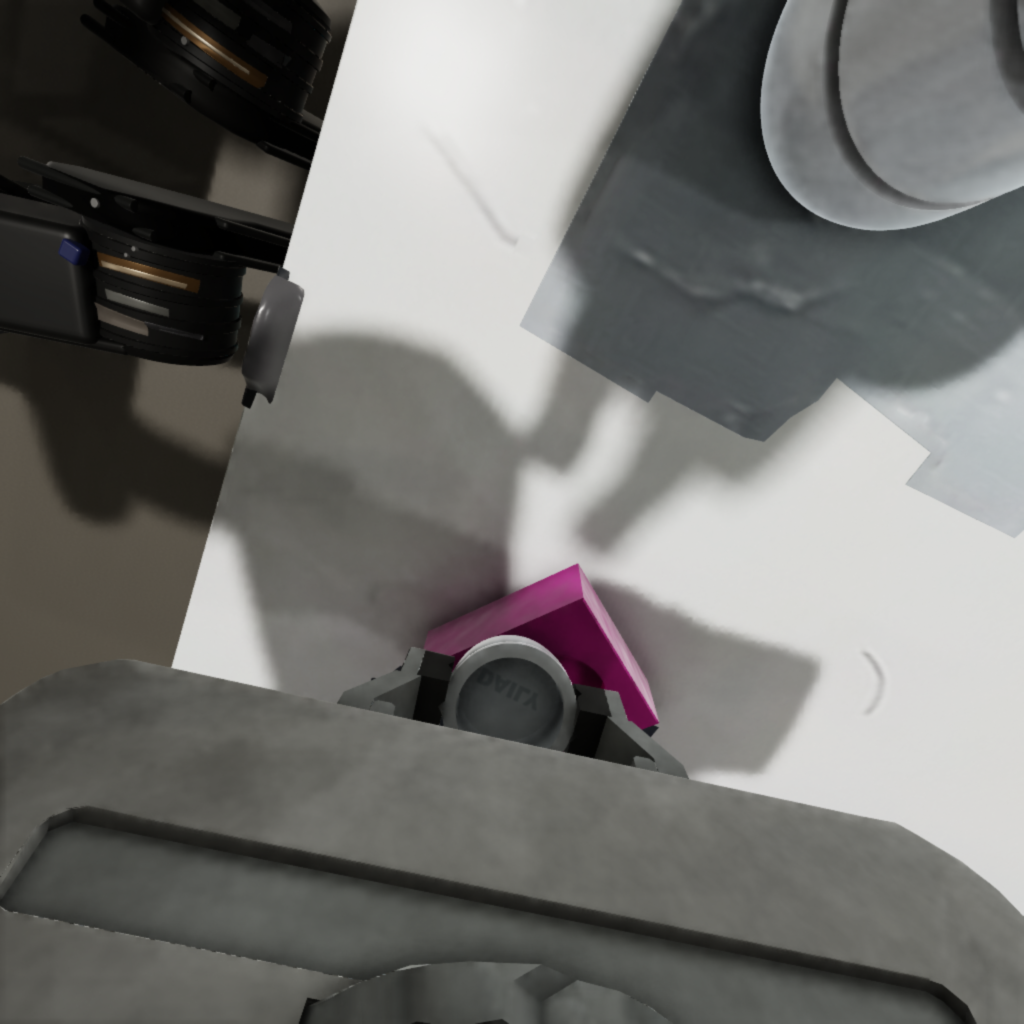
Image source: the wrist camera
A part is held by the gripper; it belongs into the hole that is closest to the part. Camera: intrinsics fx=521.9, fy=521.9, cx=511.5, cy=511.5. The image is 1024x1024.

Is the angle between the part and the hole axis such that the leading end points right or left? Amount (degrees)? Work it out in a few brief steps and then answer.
Leading end at (508, 691)
10 mm back along its center line: (509, 701)
If it were straight, that would be at (506, 714)
The difference has a component of 2.3 px right
At about 3.18 px/mm, that's 2.3 / 3.18 = 0.7 mm
Its tail end leans asin(0.7 / 10) = 4° that way, so its leading end points left
Answer: left, 4 degrees
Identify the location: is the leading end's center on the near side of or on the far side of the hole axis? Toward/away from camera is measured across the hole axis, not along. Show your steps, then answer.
Leading end at (508, 691), hole at (548, 699)
Gap along the axis ≈ 14.0 mm
Pushed straight in, it lands at (509, 662)
Its miss has a component of 36.9 px to the near side
Scale that way ≈ 2.1 px/mm
Offset = 36.9 / 2.1 = 17.6 mm
Answer: near side
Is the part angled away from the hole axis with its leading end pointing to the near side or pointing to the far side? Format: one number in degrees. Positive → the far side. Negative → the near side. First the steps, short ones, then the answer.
If it were straight, the part would be seen about 44° from end-on
It's seen about 18° from end-on
Its tail end leans 44 - 18 = 26° to the near side, so its leading end points to the far side
Answer: 26
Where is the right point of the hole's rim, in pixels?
(606, 700)
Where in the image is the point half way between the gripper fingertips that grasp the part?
(509, 686)
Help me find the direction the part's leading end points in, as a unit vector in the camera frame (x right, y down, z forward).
[-0.04, 0.02, 1.00]
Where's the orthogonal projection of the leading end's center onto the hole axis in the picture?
(550, 730)
